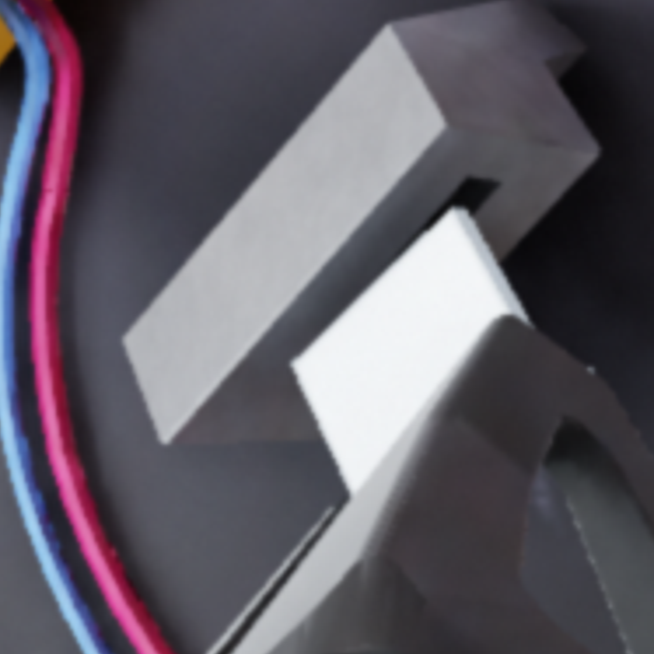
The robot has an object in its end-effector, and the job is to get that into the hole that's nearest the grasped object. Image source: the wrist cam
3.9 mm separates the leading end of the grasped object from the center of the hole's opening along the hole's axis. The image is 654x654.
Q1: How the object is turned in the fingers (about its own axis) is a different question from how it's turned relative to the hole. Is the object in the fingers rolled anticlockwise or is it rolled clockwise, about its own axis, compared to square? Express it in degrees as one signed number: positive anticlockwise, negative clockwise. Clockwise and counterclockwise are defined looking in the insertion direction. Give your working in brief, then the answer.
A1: Across its leading end, its midline runs from x=298, y=364 to x=458, y=208
Square in the fingers, that would run from x=297, y=364 to x=459, y=209
So it's rolled about 1° anticlockwise
Answer: 1
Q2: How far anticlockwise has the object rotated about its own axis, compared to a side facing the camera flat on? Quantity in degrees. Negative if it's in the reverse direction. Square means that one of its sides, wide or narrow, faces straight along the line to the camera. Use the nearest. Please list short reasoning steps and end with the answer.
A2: Across its leading end, its midline runs from x=298, y=364 to x=458, y=208
Square to the camera, that would run from x=264, y=351 to x=487, y=226
So it's rolled about 34° anticlockwise
Answer: 34
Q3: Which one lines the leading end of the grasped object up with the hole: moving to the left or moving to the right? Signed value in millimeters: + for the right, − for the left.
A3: 3.5
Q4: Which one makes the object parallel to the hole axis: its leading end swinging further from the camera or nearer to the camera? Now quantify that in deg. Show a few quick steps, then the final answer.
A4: Leading end at x=377, y=288
10 mm back along its center line: x=417, y=366
If it were straight, that would be at x=415, y=364
The difference has a component of 3.3 px further from the camera
At about 4.23 px/mm, that's 3.3 / 4.23 = 0.8 mm
Its rear end leans asin(0.8 / 10) = 5° that way, so its leading end points nearer to the camera
Answer: Further, 5°
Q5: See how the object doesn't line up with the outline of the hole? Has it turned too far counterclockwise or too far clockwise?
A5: clockwise
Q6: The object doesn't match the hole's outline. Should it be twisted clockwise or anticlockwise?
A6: anticlockwise
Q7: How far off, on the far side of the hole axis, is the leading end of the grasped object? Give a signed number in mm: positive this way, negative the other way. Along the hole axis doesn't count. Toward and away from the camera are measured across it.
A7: -6.6
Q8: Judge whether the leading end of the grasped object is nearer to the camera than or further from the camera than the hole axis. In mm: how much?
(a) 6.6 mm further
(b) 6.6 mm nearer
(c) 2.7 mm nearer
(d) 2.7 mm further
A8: b
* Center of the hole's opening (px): x=403, y=270
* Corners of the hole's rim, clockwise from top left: x=468, y=176, x=503, y=181, x=343, y=357, x=306, y=356
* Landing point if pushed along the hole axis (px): x=362, y=259
